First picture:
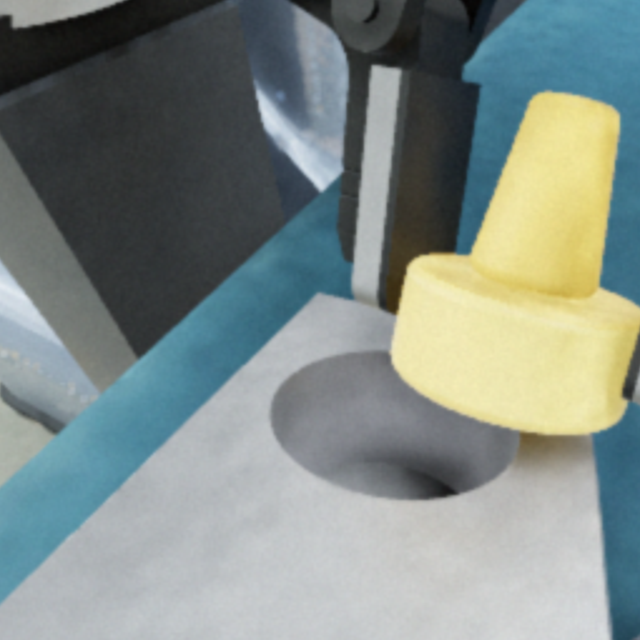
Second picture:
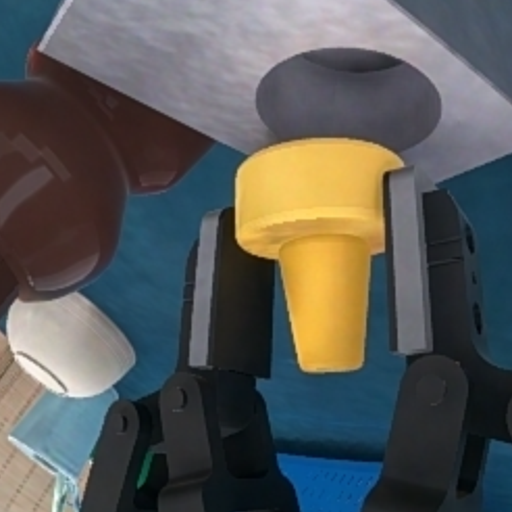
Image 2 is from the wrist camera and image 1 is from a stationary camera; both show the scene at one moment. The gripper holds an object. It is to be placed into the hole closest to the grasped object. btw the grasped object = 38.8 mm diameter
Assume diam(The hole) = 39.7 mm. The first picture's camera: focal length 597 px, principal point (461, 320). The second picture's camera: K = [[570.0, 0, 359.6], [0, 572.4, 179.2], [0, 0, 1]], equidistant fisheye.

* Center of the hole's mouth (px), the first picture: (398, 412)
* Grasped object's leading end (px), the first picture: (505, 382)
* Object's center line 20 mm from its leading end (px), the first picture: (535, 265)
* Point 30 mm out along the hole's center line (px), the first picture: (427, 236)
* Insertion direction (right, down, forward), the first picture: [-0.18, 0.89, 0.42]
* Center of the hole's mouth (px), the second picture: (348, 110)
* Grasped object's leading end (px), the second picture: (320, 171)
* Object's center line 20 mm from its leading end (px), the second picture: (325, 256)
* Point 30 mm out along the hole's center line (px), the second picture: (338, 242)
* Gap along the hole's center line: 6.0 mm
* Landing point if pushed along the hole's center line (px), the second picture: (322, 149)
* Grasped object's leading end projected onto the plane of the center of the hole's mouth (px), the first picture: (497, 412)

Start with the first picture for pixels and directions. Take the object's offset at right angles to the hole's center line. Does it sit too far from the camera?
Yes.

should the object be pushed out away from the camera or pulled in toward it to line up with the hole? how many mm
pulled in toward the camera, 5.8 mm

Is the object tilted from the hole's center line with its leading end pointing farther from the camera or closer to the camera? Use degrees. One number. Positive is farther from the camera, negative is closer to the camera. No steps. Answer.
-10

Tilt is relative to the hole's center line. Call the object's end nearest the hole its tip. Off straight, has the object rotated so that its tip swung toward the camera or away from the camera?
Toward the camera

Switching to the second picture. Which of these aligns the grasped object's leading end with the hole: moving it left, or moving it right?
Right

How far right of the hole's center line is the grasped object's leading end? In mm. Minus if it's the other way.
-4.9
